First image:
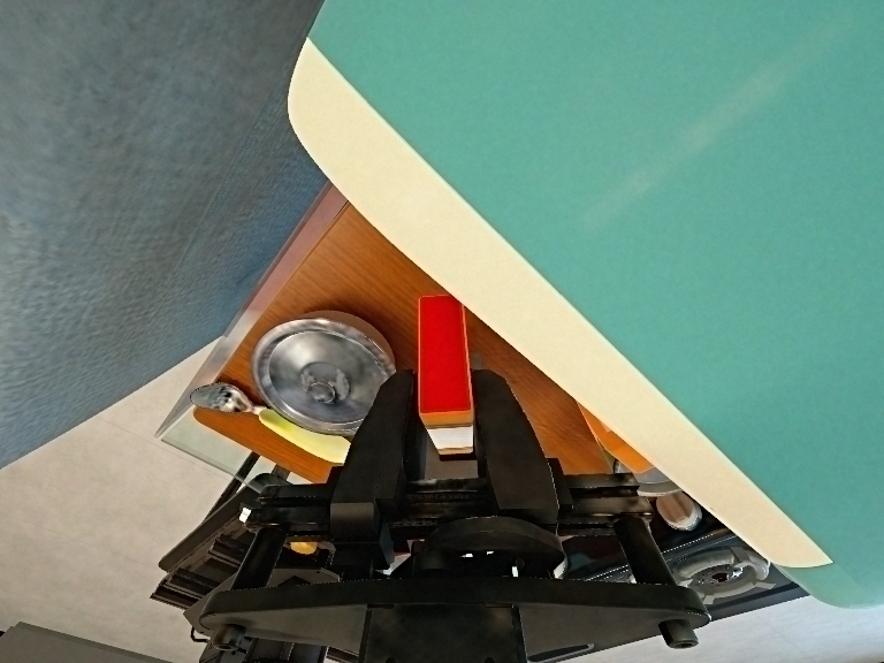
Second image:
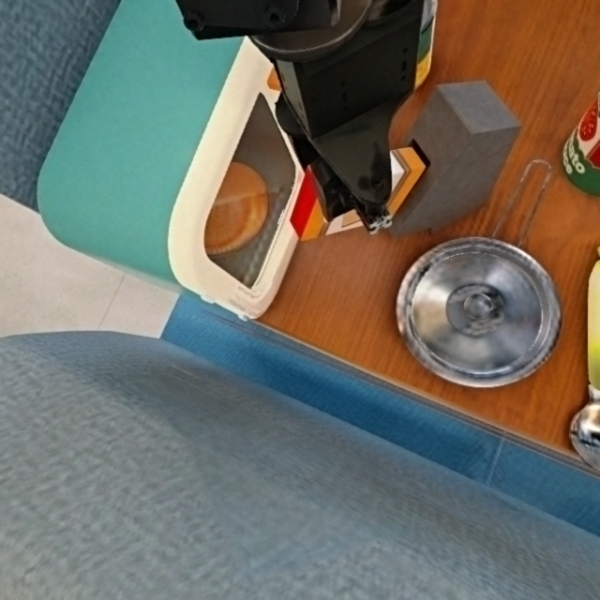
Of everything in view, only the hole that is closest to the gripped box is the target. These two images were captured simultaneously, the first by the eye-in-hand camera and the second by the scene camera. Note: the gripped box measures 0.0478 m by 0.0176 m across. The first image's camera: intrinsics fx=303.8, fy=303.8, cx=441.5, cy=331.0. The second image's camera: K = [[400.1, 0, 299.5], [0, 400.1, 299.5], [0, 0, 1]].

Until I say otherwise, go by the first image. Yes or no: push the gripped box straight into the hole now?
No. Move the gripped box 1.8 mm right and 1.7 mm towards the camera. Then slide it straight in.

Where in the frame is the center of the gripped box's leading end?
[453, 408]

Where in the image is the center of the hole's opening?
[457, 411]

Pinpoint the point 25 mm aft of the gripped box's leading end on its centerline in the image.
[450, 393]

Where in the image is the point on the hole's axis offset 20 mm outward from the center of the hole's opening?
[455, 400]

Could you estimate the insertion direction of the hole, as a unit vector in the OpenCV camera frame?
[0.09, 0.51, 0.86]

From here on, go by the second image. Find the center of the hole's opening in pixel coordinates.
[402, 180]

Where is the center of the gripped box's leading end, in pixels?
[402, 184]

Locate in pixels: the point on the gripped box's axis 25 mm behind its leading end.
[370, 191]

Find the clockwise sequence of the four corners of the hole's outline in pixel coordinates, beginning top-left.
[413, 137], [431, 163], [392, 217], [377, 194]

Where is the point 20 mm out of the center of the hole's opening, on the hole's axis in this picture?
[377, 185]

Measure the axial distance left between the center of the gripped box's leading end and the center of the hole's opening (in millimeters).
0.4

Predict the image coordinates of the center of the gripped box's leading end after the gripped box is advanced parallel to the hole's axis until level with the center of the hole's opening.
[402, 184]

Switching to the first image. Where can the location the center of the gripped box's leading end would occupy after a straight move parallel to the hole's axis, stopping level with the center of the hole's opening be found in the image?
[453, 408]
